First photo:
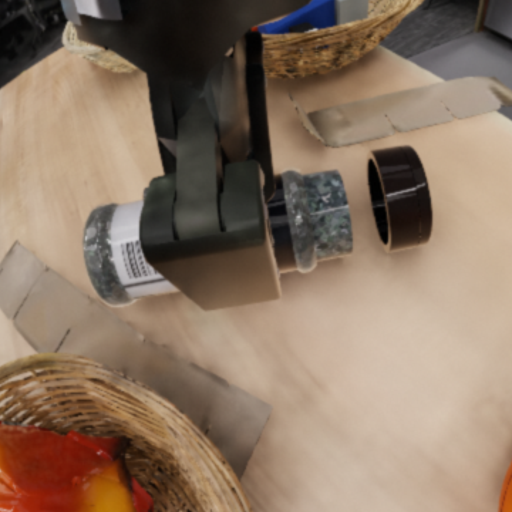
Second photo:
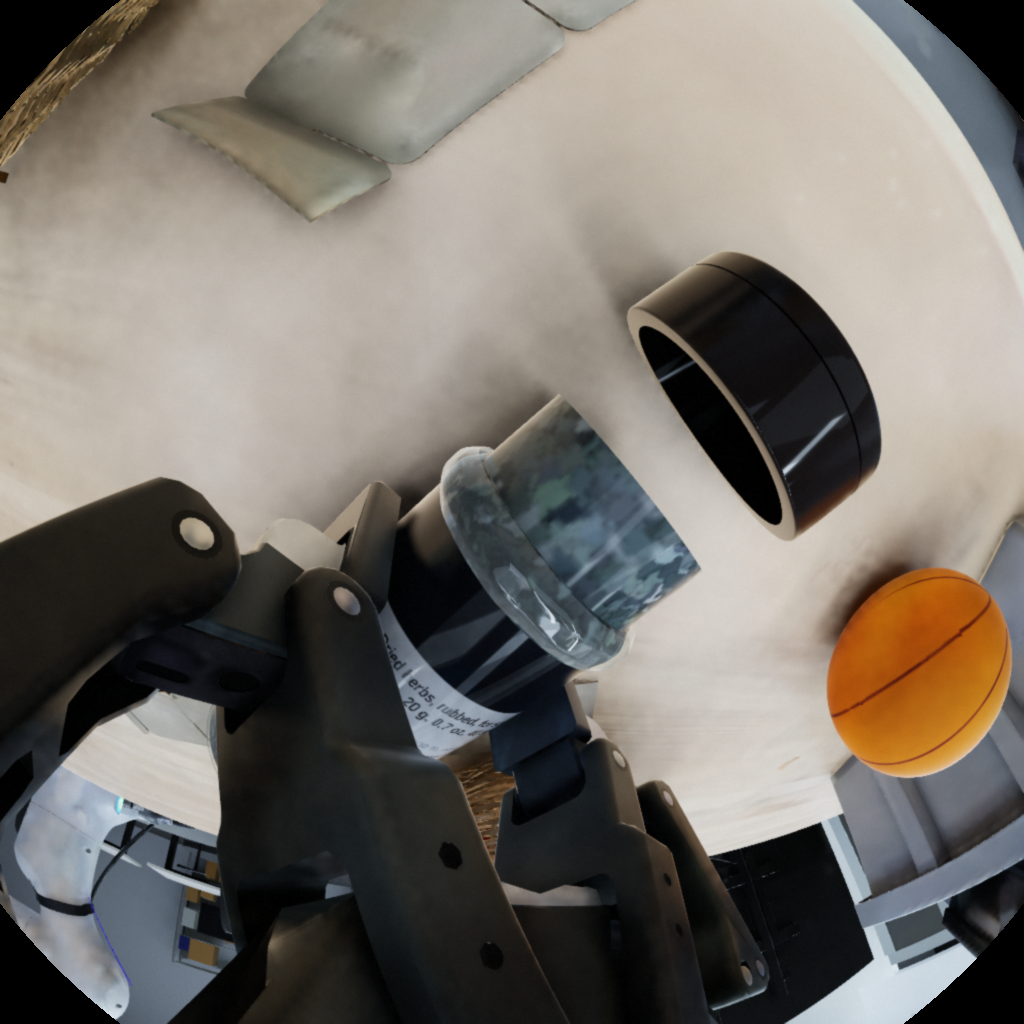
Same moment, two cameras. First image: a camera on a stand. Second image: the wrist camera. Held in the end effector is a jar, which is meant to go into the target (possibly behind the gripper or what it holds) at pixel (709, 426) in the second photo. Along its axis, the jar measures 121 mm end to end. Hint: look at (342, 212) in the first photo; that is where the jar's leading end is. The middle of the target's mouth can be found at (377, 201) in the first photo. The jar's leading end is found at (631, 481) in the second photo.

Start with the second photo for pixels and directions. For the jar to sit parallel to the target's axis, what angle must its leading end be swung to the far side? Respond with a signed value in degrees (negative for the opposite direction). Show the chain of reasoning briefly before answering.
Leading end at (631, 481)
50 mm back along its center line: (438, 634)
If it were straight, that would be at (431, 616)
The difference has a component of 5.6 px to the near side
At about 2.48 px/mm, that's 5.6 / 2.48 = 2.3 mm
Its tail end leans asin(2.3 / 50) = 3° that way, so its leading end points to the far side
Answer: -3
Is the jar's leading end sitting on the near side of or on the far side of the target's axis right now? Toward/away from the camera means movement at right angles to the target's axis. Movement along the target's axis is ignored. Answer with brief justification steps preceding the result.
The second photo: leading end at (631, 481), target at (709, 426)
The first photo: leading end at (342, 212), target at (377, 201)
Let g be the gap along the axis, d the offset away from the second photo's camera, and s the offset downward in the second photo
s ≈ 0.1 mm
In the second photo it looks 17.5 mm out along the axis: 0.98 g + 0.2 d = 17.5
In the first photo it looks 1.8 mm across the axis (down is positive): 0.96 d + 0.28 s = 1.8
Solving: g = 17.5 mm, d = 1.8 mm
Answer: Far side
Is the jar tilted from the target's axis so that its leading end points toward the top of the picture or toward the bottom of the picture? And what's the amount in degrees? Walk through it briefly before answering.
Leading end at (631, 481)
50 mm back along its center line: (438, 634)
If it were straight, that would be at (431, 616)
The difference has a component of 18.3 px toward the bottom of the picture
At about 4.69 px/mm, that's 18.3 / 4.69 = 3.9 mm
Its tail end leans asin(3.9 / 50) = 4° that way, so its leading end points toward the top of the picture
Answer: Up, 4 degrees
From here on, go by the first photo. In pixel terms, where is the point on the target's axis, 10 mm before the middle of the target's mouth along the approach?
(357, 205)
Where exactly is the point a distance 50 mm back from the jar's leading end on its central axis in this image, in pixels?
(238, 230)
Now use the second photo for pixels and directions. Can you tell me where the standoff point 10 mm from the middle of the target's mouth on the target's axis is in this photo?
(665, 457)
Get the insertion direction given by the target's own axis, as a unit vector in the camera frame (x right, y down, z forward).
[0.78, -0.56, -0.27]
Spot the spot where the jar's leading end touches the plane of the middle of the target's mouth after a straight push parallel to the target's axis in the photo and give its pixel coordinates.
(707, 427)
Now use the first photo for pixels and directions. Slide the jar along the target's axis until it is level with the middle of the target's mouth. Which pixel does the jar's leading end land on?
(378, 205)
